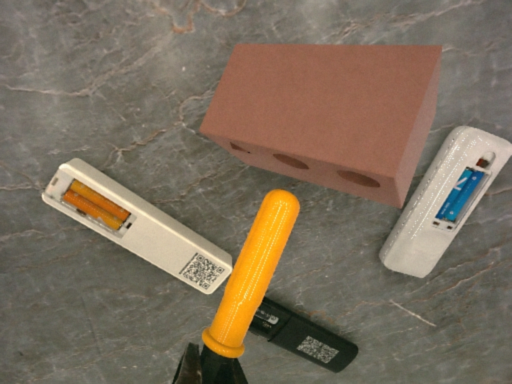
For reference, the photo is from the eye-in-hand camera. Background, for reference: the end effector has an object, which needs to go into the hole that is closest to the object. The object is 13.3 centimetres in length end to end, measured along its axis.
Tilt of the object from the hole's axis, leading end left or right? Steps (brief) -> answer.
Leading end at (287, 191)
50 mm back along its center line: (242, 295)
If it were straight, that would be at (246, 296)
The difference has a component of 3.2 px left
At about 2.28 px/mm, that's 3.2 / 2.28 = 1.4 mm
Its rear end leans asin(1.4 / 50) = 2° that way, so its leading end points right
Answer: Right
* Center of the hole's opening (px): (290, 161)
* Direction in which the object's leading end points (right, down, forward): [0.40, -0.91, 0.10]
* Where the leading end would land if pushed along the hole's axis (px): (298, 163)
